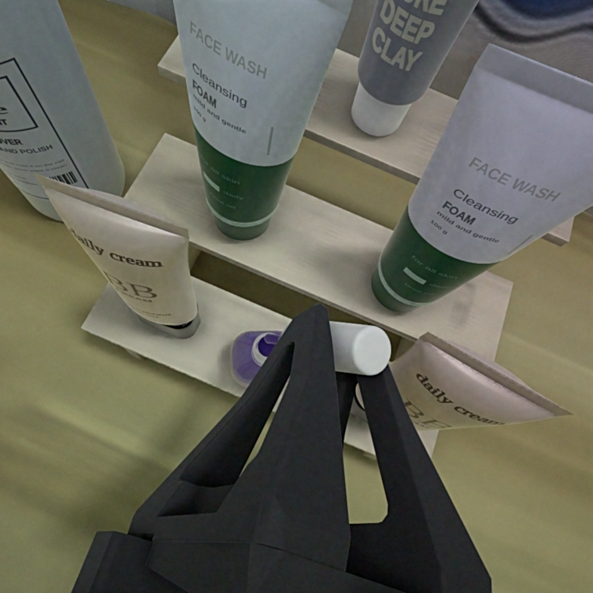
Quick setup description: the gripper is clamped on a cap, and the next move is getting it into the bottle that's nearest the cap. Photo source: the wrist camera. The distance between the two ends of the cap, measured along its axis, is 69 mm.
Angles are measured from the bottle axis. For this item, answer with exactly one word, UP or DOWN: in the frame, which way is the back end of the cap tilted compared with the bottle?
DOWN

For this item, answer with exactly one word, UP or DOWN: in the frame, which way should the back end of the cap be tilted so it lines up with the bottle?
UP

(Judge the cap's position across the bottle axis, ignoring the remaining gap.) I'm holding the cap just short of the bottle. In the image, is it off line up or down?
up

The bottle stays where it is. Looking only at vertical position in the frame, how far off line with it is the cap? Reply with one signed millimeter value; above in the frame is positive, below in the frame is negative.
+2.8 mm

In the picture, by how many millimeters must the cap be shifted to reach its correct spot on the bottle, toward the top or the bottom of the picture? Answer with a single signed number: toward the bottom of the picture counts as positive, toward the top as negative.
+2.8 mm

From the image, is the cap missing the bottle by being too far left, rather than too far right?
Yes

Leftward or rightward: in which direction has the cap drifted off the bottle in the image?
Leftward

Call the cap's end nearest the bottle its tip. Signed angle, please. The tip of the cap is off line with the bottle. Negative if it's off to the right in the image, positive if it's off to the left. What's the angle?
23°
